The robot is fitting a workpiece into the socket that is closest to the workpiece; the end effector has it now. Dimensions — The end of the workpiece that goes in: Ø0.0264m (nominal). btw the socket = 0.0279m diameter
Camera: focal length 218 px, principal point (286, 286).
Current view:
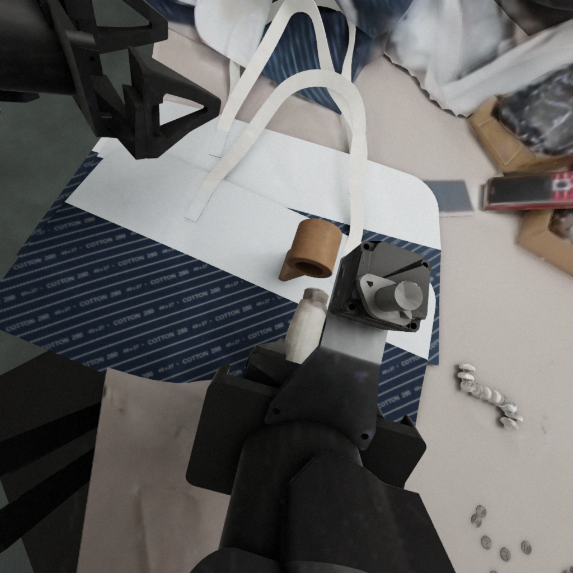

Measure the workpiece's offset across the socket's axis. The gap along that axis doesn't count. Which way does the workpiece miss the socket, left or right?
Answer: right

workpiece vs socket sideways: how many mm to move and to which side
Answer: 13.3 mm, left
